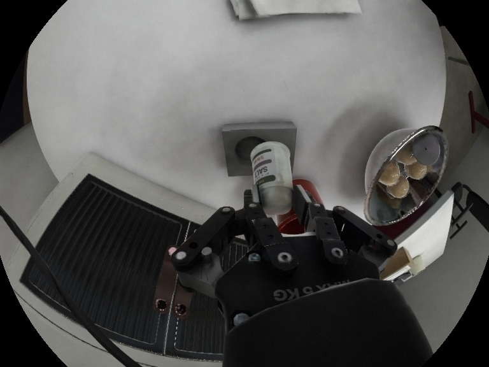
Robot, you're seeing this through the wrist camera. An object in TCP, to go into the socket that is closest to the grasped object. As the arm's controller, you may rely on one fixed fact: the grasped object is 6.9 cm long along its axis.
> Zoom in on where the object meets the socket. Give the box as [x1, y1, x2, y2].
[190, 90, 320, 220]
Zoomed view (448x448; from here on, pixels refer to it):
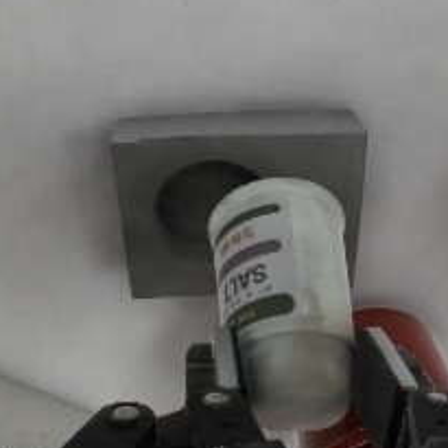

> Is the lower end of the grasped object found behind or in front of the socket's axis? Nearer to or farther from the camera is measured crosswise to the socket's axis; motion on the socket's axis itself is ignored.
In front

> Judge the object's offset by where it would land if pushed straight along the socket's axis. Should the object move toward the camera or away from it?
away

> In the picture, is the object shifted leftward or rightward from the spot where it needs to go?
It's shifted rightward.

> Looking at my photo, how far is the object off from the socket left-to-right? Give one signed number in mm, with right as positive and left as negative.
+21 mm

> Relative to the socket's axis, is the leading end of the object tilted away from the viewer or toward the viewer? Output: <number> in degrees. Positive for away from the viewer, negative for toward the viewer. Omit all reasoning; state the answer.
-20

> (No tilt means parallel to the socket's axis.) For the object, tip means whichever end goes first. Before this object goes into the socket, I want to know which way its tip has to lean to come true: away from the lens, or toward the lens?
Away from the lens

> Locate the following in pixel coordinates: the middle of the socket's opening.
[213, 217]

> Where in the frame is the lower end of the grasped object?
[276, 224]

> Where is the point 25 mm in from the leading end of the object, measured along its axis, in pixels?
[284, 287]

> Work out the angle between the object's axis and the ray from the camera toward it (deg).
50

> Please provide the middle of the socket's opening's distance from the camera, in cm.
22.2 cm

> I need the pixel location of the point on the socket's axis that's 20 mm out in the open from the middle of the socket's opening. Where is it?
[215, 245]

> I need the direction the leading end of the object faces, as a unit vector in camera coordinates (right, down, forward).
[-0.02, -0.86, 0.52]

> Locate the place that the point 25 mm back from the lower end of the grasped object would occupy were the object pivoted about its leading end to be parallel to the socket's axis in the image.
[286, 265]

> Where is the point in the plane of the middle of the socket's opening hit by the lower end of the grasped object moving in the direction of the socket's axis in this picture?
[268, 193]
